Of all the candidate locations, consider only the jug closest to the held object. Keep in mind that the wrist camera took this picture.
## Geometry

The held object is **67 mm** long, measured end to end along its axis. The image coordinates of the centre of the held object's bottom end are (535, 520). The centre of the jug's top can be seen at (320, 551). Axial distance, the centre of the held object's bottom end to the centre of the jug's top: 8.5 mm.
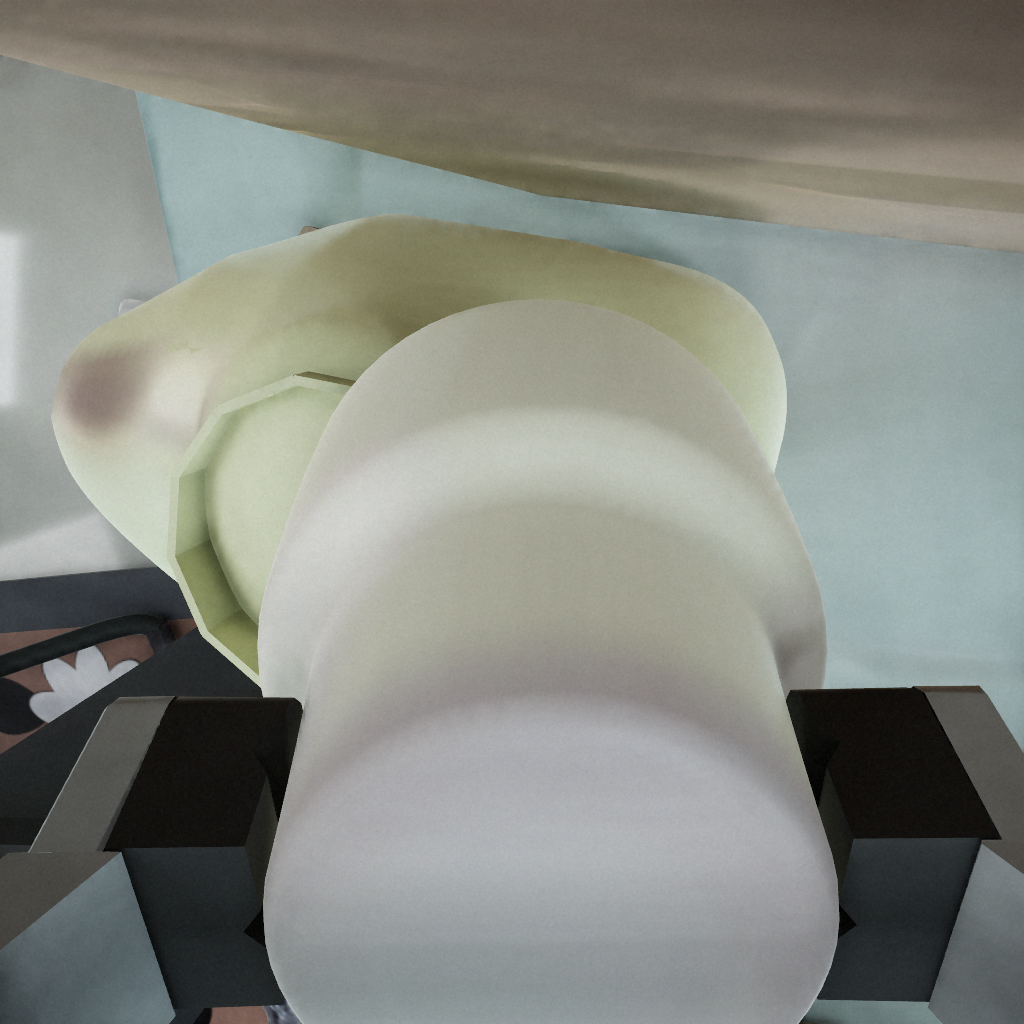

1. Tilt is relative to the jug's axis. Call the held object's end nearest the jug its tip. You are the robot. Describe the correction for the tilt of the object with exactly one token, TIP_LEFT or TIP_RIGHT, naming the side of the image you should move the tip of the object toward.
TIP_RIGHT
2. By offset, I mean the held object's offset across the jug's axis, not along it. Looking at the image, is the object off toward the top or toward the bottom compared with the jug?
It's off toward the top of the image.
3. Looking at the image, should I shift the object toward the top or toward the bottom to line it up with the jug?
Shift it toward the bottom of the image.
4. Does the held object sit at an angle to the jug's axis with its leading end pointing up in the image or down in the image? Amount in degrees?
10.5° up
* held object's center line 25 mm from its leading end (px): (539, 622)
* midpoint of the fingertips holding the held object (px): (543, 738)
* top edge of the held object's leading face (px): (537, 295)
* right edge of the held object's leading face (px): (761, 511)
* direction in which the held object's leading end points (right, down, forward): [0.01, -0.42, 0.91]
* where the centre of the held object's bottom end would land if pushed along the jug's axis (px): (549, 504)
